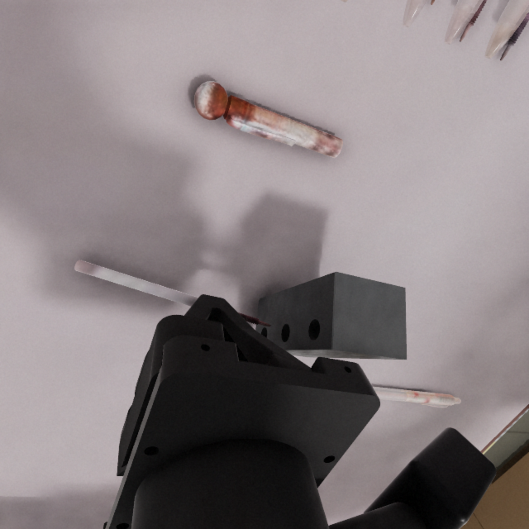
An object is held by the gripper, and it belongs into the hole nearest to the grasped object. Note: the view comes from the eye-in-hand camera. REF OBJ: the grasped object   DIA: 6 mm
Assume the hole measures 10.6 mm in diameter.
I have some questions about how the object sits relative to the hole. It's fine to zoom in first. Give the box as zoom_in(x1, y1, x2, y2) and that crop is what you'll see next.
zoom_in(220, 290, 320, 390)
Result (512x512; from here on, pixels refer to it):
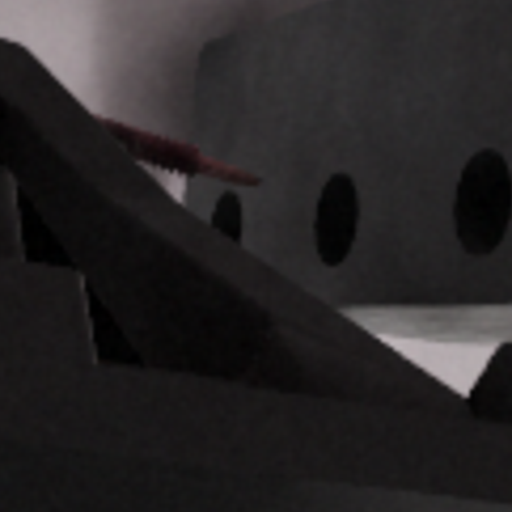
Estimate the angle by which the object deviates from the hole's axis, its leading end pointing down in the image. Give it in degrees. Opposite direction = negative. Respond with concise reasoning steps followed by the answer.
Leading end at (261, 183)
10 mm back along its center line: (179, 157)
If it were straight, that would be at (180, 171)
The difference has a component of 13.5 px up in the image
At about 9.05 px/mm, that's 13.5 / 9.05 = 1.5 mm
Its back end leans asin(1.5 / 10) = 9° that way, so its leading end points down in the image
=> +9
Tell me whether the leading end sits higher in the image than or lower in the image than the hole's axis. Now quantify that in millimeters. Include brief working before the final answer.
Leading end at (261, 183), hole at (336, 219)
Gap along the axis ≈ 7.1 mm
Pushed straight in, it lands at (317, 192)
Its miss has a component of 23.8 px up in the image
Scale that way ≈ 8.96 px/mm
Offset = 23.8 / 8.96 = 2.7 mm
=> Higher, 2.7 mm
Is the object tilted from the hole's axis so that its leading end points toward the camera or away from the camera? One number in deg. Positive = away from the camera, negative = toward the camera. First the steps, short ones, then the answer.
If it were straight, the object would be seen about 66° from end-on
It's seen about 76° from end-on
Its back end leans 76 - 66 = 10° away from the camera, so its leading end points toward the camera
=> -10
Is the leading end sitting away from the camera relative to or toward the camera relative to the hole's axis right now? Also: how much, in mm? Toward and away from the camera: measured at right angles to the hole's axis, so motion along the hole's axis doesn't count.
Away, 5.7 mm
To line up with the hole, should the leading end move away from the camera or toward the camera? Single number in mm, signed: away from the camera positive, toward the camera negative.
-5.7
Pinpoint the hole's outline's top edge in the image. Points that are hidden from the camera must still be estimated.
(342, 171)
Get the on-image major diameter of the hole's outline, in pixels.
97 px
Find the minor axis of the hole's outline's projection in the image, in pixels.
42 px
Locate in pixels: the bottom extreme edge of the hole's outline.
(329, 267)
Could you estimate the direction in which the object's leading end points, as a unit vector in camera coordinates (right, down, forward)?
[0.93, 0.32, 0.18]
